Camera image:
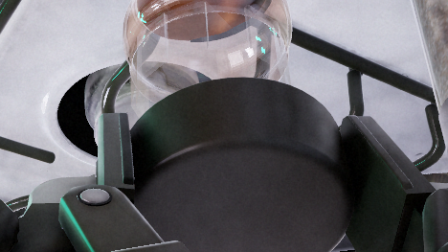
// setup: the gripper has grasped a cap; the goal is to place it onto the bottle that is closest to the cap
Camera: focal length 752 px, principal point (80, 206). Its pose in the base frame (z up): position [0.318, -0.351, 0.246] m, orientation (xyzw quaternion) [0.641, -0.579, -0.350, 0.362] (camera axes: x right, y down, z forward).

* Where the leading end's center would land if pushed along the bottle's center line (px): (220, 48)
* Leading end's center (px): (229, 160)
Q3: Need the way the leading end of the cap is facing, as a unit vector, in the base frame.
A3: [-0.20, -0.04, -0.98]
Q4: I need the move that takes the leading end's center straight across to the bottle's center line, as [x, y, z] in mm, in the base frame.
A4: [-20.5, -2.3, 0.0]
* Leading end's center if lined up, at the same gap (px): (217, 205)
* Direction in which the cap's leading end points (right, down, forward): [0.05, -0.75, 0.66]
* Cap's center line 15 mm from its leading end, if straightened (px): (233, 217)
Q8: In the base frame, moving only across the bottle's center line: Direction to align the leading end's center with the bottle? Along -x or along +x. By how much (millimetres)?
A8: -x, 20.5 mm
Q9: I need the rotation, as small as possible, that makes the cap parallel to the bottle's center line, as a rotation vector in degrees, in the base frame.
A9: [2, -11, 0]
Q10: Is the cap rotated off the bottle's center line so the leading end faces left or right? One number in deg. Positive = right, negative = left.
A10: -1
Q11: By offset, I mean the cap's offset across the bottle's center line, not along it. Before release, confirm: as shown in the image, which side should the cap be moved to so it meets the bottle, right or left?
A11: Left
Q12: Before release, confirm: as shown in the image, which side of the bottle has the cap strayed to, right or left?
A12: Right
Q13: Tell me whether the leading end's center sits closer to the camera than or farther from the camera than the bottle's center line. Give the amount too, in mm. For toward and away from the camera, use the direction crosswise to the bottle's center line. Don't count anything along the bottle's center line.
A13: Closer, 20.3 mm
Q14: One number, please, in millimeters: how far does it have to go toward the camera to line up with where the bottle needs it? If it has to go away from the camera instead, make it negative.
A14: -20.3 mm
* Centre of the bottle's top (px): (210, 99)
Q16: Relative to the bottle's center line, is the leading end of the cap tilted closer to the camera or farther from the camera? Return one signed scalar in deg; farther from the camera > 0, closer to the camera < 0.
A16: 11
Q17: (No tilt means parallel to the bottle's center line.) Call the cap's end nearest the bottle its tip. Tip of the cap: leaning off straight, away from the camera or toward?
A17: Away
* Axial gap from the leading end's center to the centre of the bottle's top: 33.8 mm
